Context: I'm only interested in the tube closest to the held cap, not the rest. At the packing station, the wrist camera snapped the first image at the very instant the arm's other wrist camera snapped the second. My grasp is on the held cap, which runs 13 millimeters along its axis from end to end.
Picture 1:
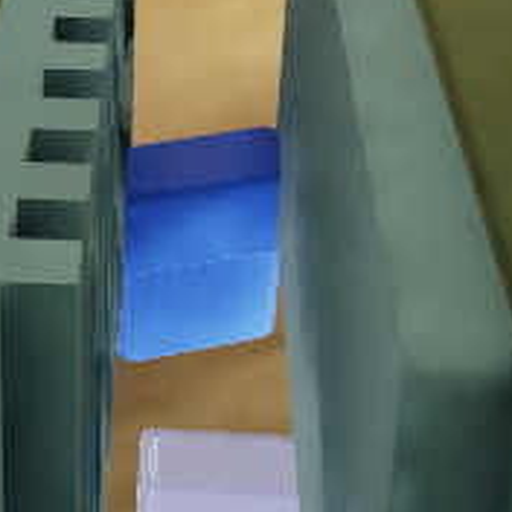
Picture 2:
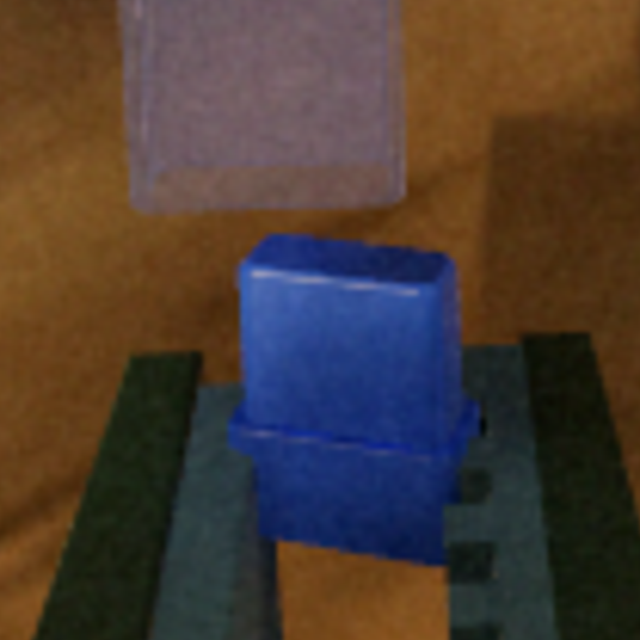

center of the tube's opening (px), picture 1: (231, 462)
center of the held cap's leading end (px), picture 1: (191, 331)
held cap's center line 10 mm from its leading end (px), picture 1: (197, 198)
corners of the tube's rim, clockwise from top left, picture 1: (150, 434), (311, 442), (314, 492), (147, 484)
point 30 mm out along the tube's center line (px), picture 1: (269, 31)
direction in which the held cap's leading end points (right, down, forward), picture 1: [-0.03, 0.84, 0.54]
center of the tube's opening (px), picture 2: (272, 183)
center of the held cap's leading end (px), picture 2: (347, 258)
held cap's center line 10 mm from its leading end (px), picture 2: (356, 466)
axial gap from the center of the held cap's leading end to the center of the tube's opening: 5.7 mm
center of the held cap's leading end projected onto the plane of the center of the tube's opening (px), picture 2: (343, 134)
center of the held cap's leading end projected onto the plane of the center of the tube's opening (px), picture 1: (187, 400)

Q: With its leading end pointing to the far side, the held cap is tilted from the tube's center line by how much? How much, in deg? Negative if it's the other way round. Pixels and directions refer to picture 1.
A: -0.5

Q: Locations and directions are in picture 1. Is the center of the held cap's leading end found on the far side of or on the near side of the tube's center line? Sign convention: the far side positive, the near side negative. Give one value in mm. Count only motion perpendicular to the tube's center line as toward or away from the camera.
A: +4.6

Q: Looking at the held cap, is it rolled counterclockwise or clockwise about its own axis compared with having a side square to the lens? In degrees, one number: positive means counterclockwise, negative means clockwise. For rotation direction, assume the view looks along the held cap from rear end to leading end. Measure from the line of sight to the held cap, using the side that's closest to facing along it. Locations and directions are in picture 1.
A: +19.3

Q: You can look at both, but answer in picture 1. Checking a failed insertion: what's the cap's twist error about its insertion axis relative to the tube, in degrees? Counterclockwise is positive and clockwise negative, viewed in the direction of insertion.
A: 18.4°

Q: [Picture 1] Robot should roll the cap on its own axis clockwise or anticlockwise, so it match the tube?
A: clockwise

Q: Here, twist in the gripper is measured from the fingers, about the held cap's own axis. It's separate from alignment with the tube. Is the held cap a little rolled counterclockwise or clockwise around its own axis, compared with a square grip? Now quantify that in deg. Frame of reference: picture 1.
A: counterclockwise, 17.9 degrees
